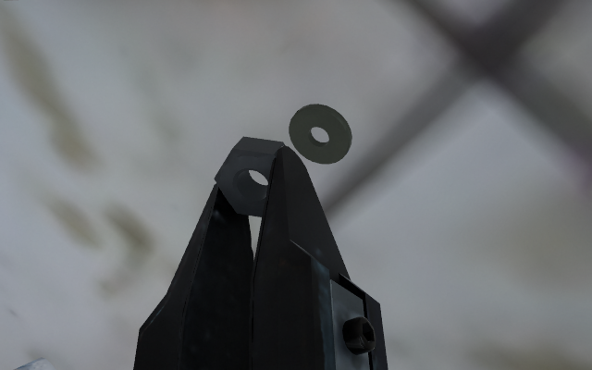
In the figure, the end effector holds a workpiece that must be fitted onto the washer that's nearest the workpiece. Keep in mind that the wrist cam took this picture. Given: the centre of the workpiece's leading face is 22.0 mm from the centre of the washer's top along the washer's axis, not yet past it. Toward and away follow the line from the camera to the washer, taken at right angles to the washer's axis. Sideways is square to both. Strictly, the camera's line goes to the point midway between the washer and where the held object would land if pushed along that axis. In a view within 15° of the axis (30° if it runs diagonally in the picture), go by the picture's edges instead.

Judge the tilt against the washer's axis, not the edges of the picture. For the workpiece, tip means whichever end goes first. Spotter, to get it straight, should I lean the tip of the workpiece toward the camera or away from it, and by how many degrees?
Toward the camera, 9.6°

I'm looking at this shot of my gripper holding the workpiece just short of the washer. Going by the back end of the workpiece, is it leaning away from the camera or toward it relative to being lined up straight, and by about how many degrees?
Toward the camera, 9.6°

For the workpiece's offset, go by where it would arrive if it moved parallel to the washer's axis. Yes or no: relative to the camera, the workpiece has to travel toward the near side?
No

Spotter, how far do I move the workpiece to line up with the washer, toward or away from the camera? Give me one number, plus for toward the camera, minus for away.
-0.9 mm

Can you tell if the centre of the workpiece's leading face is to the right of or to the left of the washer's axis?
left

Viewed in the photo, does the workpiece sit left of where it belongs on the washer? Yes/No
Yes
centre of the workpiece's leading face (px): (264, 169)
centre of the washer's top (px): (318, 137)
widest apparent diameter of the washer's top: 66 px
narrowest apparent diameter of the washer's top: 53 px
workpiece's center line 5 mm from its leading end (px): (256, 180)
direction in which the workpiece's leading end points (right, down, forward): [0.28, -0.46, 0.85]
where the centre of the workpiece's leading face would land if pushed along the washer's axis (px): (303, 121)
